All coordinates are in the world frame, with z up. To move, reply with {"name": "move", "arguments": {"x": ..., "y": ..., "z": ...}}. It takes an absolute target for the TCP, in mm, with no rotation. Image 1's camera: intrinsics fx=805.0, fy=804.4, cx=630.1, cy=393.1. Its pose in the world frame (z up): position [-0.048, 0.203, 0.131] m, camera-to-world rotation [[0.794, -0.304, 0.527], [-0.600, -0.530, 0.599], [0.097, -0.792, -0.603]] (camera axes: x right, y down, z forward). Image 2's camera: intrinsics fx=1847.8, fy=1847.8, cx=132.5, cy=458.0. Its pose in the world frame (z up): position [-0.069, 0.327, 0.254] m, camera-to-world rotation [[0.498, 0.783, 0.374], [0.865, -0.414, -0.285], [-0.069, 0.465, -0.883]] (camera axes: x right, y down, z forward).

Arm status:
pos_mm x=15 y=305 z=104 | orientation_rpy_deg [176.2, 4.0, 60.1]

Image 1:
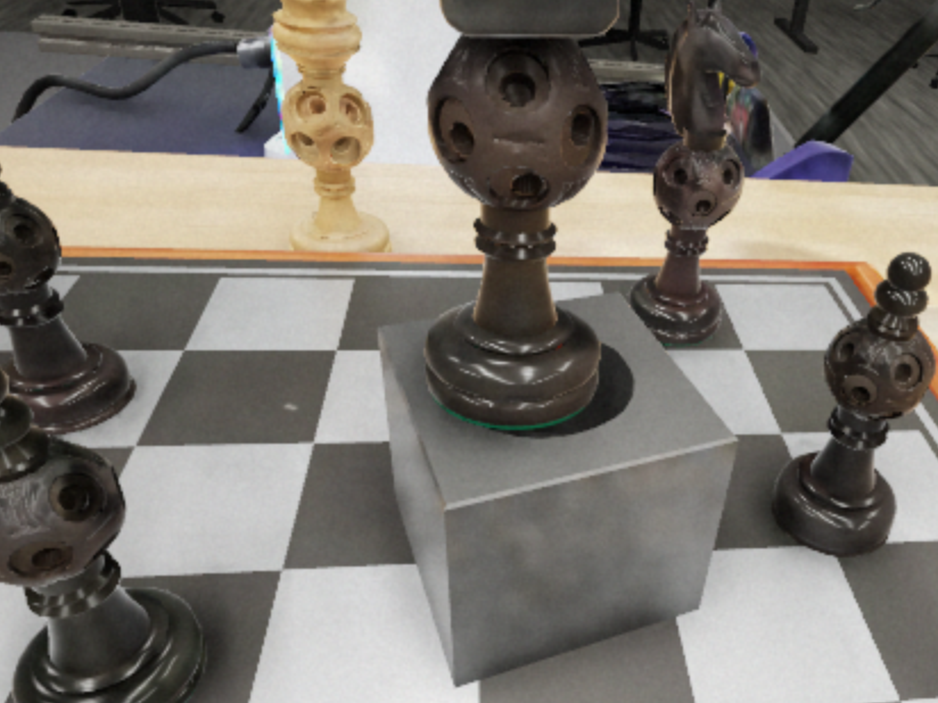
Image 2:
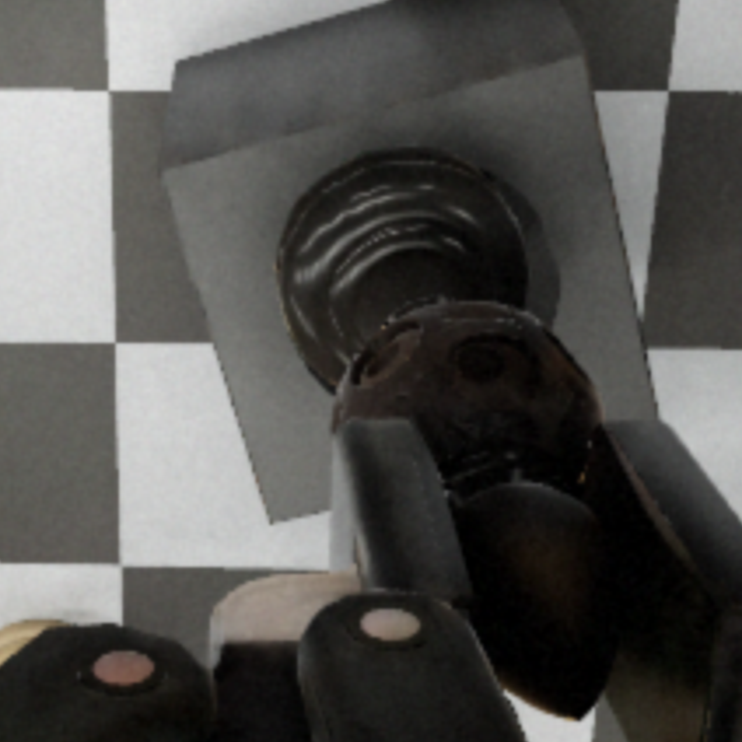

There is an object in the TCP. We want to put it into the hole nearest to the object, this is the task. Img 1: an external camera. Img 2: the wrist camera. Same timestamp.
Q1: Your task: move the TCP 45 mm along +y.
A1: {"name": "move", "arguments": {"x": 15, "y": 350, "z": 104}}
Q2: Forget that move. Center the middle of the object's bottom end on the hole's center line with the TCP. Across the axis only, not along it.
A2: {"name": "move", "arguments": {"x": 21, "y": 306, "z": 104}}
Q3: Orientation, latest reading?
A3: [176.2, 4.0, 60.1]
